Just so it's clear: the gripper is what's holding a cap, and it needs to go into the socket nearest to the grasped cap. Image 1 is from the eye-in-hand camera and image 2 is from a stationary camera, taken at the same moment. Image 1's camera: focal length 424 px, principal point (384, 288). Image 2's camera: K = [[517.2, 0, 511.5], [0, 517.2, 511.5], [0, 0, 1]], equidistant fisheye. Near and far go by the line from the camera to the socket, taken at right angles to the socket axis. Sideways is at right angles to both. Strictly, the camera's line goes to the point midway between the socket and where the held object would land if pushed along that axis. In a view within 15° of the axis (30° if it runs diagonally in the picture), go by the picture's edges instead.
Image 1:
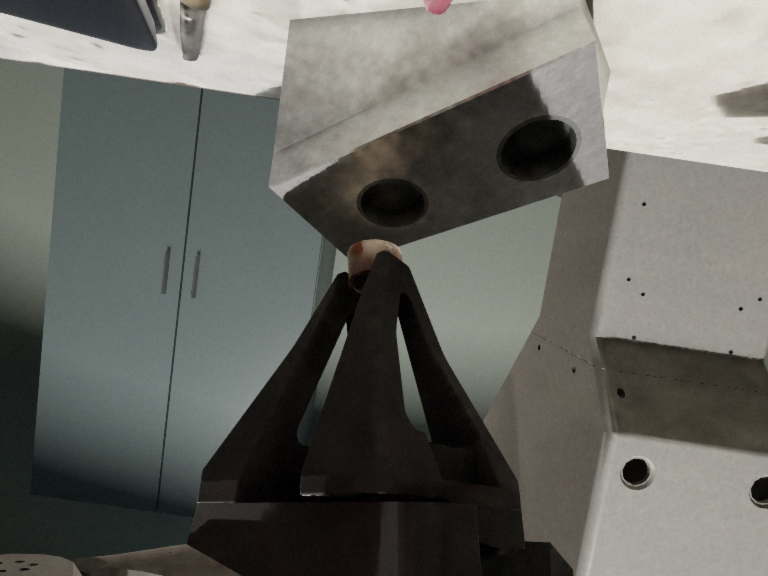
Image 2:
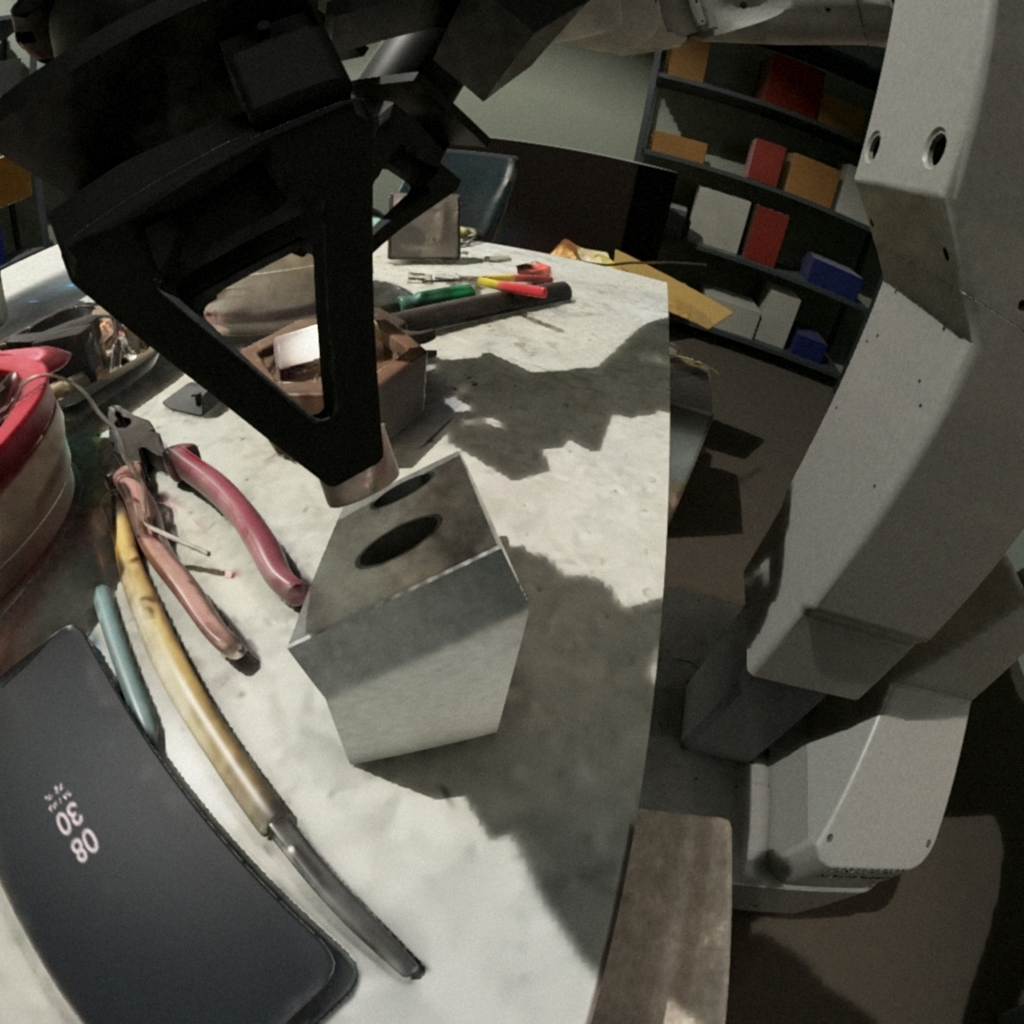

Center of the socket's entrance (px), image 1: (392, 204)
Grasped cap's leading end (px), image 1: (374, 253)
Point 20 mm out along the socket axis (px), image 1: (394, 248)
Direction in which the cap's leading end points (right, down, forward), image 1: [-0.04, -0.90, 0.43]
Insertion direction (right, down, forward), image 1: [-0.02, -0.87, 0.49]
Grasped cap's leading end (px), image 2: (364, 489)
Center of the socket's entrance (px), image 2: (397, 540)
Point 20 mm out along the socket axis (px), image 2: (363, 478)
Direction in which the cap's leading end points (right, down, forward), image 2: [0.33, 0.87, 0.37]
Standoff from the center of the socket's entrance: 18.7 mm
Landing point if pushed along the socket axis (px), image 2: (398, 550)
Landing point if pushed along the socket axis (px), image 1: (373, 212)
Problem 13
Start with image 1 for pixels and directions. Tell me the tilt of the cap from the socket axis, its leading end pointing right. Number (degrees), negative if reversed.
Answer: -1
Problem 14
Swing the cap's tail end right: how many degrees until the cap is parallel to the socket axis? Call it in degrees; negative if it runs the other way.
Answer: -1
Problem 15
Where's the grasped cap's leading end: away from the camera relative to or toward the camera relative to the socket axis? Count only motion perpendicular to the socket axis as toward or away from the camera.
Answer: Away
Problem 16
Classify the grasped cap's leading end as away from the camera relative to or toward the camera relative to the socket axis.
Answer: Away
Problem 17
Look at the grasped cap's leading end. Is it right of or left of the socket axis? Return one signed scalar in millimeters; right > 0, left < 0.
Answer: -7.2
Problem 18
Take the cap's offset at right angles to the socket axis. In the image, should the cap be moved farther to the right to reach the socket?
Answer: Yes
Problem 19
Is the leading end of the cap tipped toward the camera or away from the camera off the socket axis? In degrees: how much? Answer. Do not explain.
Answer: Toward, 4°
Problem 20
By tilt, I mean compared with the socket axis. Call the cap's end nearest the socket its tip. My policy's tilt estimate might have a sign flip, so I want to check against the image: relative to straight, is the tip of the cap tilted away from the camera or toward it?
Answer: The tip is tilted toward the camera.
